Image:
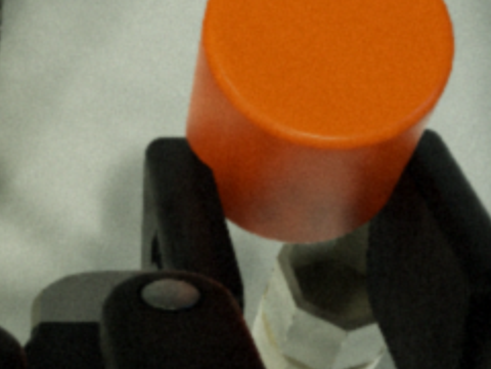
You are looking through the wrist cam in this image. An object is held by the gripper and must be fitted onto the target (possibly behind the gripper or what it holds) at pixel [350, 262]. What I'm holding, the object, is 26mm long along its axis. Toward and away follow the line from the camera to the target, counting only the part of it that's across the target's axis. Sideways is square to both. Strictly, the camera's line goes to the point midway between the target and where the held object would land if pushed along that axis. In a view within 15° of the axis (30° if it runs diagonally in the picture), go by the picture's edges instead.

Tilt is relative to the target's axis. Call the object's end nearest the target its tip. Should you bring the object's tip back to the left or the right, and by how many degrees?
The right, 1.7°
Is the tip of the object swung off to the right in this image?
No.
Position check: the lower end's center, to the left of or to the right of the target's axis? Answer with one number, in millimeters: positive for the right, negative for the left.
-10.9
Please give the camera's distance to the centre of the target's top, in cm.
20.5 cm
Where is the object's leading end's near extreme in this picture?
x=260, y=240
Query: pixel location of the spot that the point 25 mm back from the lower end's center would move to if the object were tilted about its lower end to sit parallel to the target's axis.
x=319, y=38
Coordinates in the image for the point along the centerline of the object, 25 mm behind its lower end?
x=327, y=37
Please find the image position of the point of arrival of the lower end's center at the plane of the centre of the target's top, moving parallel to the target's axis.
x=265, y=256
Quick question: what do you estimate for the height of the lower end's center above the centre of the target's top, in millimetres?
35.9 mm
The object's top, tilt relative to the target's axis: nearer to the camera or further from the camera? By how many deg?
further, 0.8°
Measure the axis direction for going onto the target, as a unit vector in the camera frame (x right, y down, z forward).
[0.04, 0.39, 0.92]
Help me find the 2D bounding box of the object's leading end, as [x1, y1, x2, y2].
[184, 49, 401, 246]
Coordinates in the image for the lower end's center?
x=292, y=145
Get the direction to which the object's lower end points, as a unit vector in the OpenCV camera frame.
[0.01, 0.39, 0.92]
